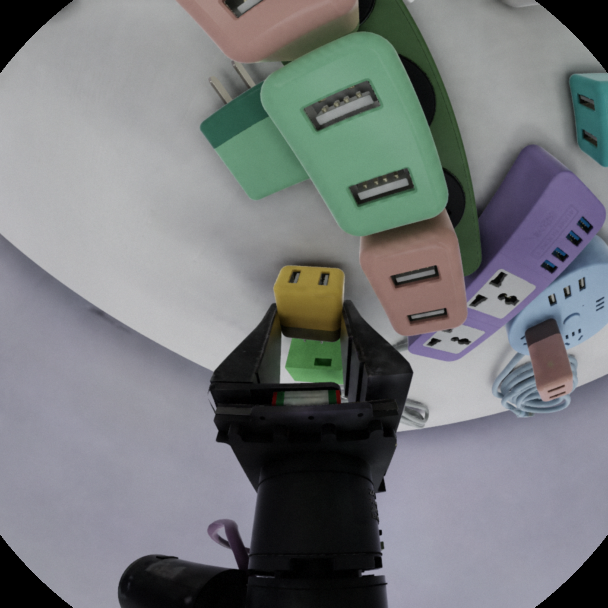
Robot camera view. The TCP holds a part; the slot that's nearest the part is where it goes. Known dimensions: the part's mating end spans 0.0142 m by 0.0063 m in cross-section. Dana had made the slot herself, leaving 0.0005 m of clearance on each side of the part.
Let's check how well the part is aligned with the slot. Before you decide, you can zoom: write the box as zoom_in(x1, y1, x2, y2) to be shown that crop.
zoom_in(270, 280, 370, 380)
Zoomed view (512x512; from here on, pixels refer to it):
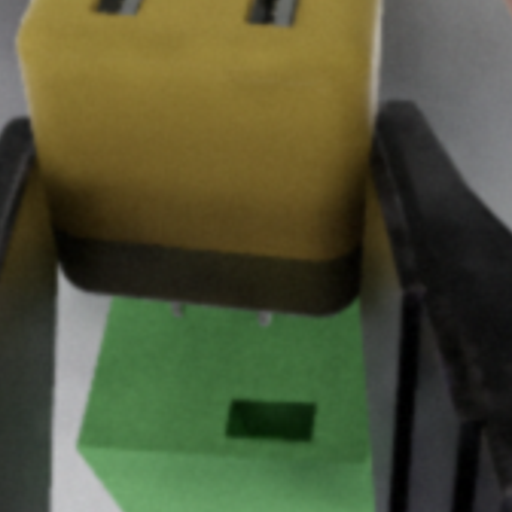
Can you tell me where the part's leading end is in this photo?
(223, 312)
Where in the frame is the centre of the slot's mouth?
(270, 420)
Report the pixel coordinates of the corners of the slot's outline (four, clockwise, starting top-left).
(231, 399), (317, 403), (311, 441), (224, 437)
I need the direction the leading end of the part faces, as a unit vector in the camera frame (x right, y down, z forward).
[0.07, 0.72, 0.69]
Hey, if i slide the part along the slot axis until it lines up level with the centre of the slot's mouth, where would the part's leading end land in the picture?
(270, 419)
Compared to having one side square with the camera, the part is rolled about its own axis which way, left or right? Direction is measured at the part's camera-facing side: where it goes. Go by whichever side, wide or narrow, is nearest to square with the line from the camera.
left
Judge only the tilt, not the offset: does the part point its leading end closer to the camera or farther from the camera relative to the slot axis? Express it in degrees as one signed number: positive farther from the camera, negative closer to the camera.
-3
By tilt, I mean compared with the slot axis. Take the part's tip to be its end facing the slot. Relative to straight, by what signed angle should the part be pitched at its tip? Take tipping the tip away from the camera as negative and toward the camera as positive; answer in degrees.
-3°
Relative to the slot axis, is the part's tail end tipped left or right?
right
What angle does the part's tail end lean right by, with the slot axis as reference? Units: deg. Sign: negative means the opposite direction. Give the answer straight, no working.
12
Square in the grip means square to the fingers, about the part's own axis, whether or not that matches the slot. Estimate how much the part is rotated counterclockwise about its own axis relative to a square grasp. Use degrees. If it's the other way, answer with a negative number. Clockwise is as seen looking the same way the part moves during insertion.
-11
